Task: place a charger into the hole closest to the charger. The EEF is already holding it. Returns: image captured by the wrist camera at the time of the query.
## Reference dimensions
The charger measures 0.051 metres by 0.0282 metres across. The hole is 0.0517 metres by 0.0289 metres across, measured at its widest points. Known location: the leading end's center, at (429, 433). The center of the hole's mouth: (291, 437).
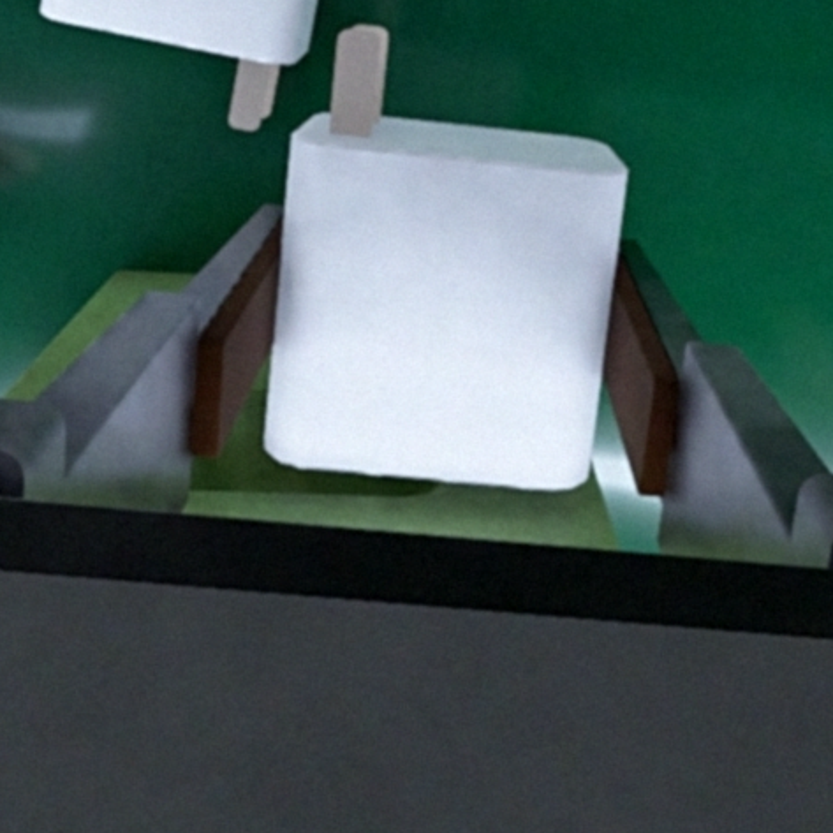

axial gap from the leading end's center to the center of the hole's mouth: 3.0 mm
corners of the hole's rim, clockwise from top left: (158, 385), (444, 397), (448, 498), (98, 487)
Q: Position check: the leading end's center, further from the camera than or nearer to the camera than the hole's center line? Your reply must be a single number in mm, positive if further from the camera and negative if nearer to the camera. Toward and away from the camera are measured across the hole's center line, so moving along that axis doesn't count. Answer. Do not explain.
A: -3.1
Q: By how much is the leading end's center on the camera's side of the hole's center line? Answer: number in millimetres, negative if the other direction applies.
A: 3.1
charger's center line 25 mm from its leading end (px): (445, 287)
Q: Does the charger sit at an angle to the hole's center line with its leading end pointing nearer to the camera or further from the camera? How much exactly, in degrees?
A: nearer, 3°
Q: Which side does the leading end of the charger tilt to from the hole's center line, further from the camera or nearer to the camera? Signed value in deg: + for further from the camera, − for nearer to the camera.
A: -3
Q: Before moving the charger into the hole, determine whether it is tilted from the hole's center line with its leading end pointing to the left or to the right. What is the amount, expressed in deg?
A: left, 2°
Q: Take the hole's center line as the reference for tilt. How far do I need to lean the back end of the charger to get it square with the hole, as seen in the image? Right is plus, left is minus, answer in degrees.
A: -2°
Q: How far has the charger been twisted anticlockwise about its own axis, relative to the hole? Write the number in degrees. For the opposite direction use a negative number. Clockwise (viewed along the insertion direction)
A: -3
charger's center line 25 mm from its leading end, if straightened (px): (440, 289)
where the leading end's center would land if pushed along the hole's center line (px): (428, 450)
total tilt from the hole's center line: 3°
